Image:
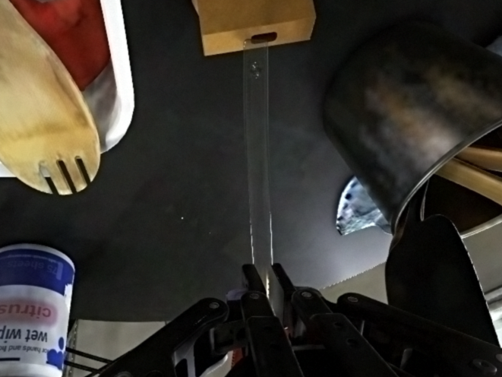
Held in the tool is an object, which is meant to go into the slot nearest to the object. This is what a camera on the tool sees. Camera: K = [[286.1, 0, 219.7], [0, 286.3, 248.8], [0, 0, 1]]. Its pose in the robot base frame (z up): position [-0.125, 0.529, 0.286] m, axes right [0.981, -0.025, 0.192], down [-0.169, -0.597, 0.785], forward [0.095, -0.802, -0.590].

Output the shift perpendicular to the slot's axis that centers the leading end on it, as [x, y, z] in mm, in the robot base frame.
[5.4, 0.6, 0.7]
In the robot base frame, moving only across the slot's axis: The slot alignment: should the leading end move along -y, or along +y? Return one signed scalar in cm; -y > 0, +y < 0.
-0.06
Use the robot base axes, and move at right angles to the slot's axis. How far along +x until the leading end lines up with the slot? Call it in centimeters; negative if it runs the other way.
0.54
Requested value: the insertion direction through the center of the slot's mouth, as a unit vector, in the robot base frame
[0.07, 0.44, -0.89]
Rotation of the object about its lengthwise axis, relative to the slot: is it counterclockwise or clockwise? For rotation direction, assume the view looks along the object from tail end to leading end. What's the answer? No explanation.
Clockwise
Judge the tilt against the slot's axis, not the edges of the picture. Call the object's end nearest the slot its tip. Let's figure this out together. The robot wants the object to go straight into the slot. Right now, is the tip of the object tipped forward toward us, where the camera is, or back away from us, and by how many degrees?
Forward toward us, 2.4 degrees.
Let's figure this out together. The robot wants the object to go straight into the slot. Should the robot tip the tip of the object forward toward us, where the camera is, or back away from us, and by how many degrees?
Back away from us, 2.4 degrees.
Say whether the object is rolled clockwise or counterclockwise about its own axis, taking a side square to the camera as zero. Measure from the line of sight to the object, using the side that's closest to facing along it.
Clockwise
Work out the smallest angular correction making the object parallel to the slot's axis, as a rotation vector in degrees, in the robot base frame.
[-5, 6, 2]
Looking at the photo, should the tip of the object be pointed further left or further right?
It should be pointed further left.
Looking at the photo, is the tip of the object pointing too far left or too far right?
It's pointing too far right.
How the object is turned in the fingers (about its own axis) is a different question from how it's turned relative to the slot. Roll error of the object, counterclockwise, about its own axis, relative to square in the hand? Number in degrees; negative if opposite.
-1.4
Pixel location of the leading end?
[255, 41]
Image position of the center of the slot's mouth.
[263, 38]
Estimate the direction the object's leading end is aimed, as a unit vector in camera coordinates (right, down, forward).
[-0.01, -0.99, 0.10]
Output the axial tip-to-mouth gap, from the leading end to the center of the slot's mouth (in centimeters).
0.15
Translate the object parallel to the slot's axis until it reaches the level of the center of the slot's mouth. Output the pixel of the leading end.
[255, 39]
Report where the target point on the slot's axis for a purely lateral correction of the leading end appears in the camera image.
[264, 40]
